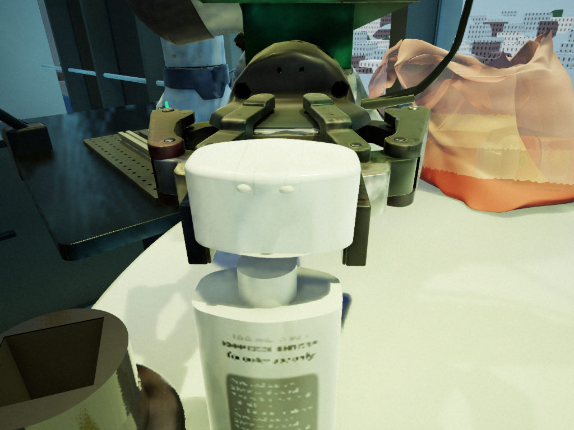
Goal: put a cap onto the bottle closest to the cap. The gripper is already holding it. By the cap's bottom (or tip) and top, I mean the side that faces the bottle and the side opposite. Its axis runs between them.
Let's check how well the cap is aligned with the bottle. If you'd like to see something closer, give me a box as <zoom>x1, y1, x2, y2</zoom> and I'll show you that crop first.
<zoom>150, 60, 400, 310</zoom>
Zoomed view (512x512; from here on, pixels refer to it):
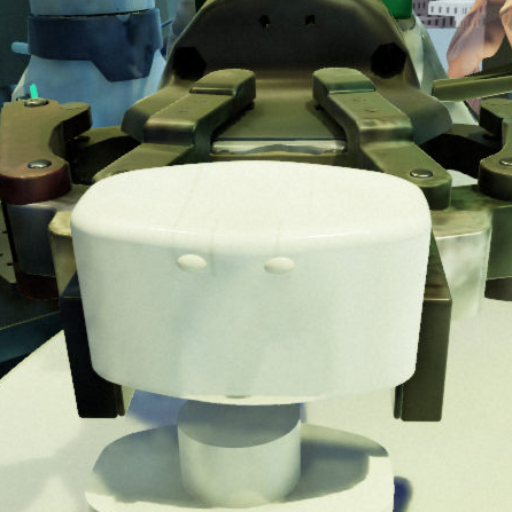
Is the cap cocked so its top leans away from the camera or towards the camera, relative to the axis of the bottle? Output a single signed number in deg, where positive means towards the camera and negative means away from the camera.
3
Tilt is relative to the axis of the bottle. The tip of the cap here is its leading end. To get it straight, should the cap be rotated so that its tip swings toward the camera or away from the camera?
Toward the camera
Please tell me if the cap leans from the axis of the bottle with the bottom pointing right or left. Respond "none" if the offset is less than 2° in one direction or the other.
none
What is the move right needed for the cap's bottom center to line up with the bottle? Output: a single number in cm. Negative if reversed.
-0.28
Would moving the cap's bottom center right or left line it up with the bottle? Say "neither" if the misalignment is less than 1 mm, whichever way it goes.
Left
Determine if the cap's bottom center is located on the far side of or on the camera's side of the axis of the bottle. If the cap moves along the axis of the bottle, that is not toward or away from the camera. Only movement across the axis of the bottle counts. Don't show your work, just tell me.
Far side
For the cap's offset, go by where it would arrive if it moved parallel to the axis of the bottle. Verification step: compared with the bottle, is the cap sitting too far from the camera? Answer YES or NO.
YES
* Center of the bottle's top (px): (238, 412)
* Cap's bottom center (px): (255, 346)
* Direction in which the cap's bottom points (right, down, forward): [0.01, 0.88, 0.48]
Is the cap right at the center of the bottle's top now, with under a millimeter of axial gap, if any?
No
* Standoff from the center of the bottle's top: 0.91 cm
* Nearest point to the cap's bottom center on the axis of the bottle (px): (236, 358)
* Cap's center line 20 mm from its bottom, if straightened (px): (250, 215)
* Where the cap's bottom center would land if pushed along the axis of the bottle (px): (256, 399)
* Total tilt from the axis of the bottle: 3°
